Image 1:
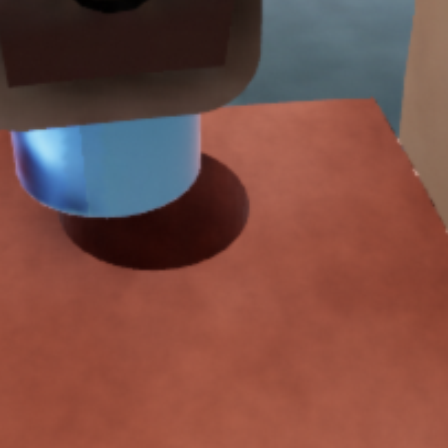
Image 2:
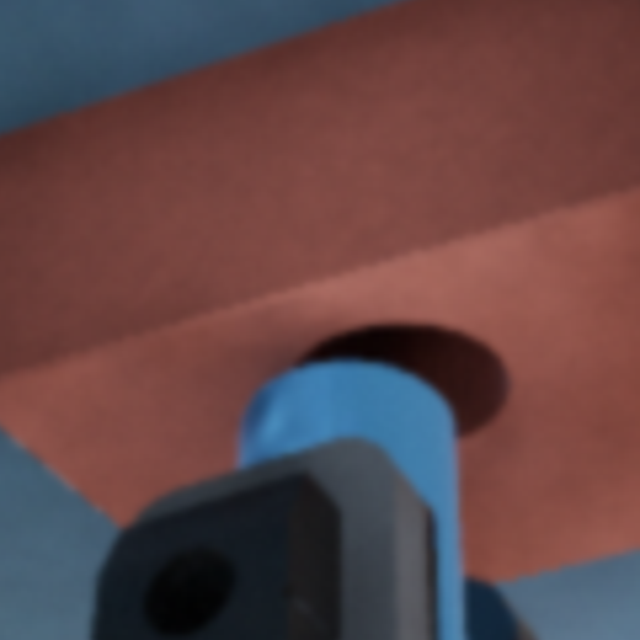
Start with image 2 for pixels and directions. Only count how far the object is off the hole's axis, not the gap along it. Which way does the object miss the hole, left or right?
left
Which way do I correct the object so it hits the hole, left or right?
right
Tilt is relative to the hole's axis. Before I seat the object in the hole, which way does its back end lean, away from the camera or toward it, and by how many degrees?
Toward the camera, by 5.1 degrees.
